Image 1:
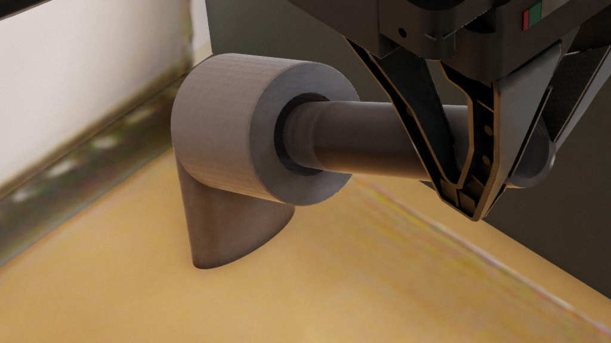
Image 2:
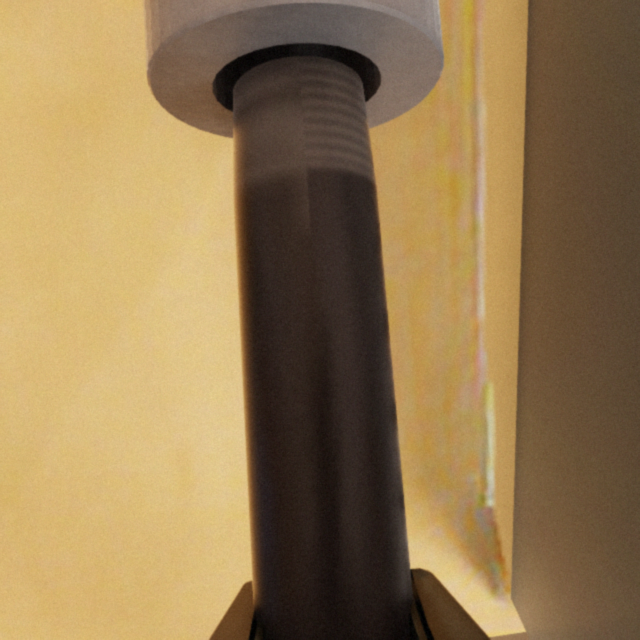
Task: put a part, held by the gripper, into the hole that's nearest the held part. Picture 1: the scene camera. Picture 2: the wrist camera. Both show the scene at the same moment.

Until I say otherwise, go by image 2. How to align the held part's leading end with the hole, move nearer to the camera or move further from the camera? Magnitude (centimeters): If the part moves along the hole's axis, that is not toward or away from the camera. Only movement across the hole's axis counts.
0.00 cm
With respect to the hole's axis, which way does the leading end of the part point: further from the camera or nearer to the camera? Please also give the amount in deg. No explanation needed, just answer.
further, 4°
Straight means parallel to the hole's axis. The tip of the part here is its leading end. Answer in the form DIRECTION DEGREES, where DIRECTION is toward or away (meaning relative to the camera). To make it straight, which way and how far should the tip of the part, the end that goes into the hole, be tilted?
toward 4
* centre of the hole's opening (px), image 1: (308, 134)
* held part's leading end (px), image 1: (310, 134)
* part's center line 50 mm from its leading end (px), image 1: (412, 141)
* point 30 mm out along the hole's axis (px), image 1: (370, 144)
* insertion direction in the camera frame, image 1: [-0.58, -0.11, 0.80]
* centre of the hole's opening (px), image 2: (297, 88)
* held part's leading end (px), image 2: (298, 93)
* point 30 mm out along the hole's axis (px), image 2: (311, 287)
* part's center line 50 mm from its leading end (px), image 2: (321, 433)
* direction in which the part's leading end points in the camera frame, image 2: [-0.07, -0.99, 0.16]
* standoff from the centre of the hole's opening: 0.08 cm
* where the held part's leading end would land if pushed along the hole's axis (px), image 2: (297, 88)
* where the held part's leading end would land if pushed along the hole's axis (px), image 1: (308, 134)
